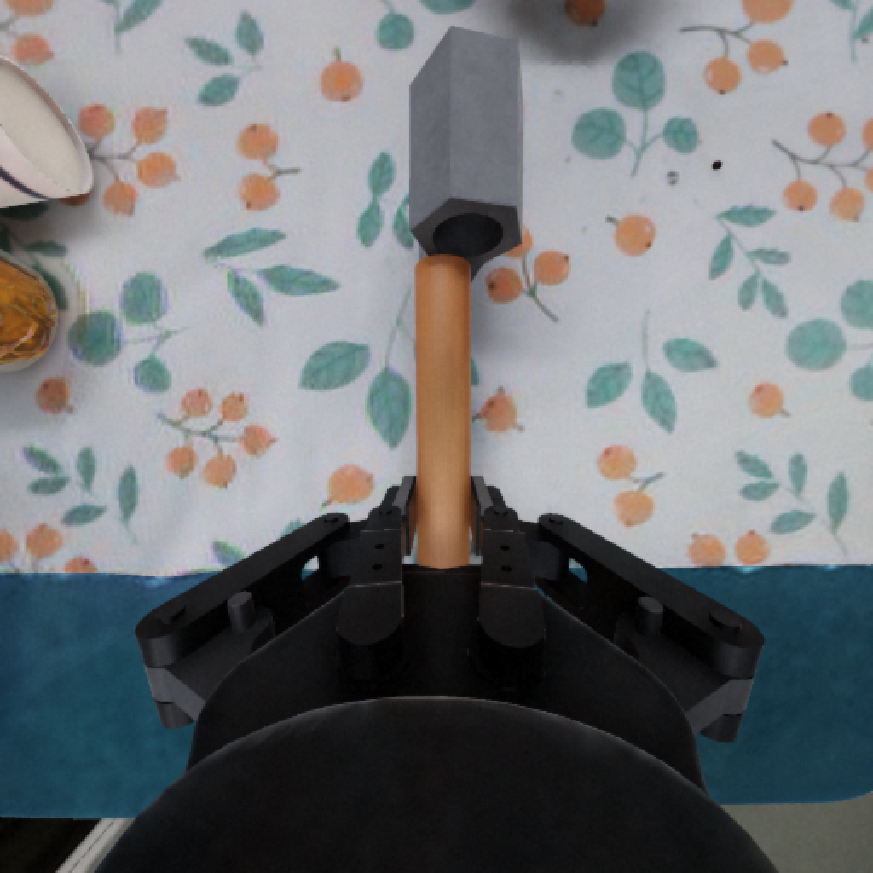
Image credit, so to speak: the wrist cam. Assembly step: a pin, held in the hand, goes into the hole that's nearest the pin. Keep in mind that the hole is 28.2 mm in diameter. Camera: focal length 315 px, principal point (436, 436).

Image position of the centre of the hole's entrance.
(467, 237)
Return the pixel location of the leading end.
(442, 266)
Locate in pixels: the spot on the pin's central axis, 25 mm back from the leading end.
(442, 323)
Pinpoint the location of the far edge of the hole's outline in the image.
(466, 257)
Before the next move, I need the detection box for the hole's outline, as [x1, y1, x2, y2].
[432, 213, 503, 257]
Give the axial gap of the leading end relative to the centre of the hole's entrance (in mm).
1.7 mm
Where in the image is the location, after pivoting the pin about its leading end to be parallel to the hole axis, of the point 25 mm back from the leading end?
(442, 321)
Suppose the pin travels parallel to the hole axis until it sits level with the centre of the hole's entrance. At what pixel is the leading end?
(442, 262)
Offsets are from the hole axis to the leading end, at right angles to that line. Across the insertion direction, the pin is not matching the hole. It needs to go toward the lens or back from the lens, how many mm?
Toward the lens, 18.1 mm.
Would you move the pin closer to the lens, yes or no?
Yes
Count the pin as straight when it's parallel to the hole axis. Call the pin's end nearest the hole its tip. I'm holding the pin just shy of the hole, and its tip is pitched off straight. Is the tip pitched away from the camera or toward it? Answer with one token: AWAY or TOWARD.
TOWARD
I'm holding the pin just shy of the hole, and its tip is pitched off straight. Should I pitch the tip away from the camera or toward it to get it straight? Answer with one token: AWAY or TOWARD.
AWAY
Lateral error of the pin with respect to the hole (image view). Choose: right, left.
Left
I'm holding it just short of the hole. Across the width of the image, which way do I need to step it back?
To the right.
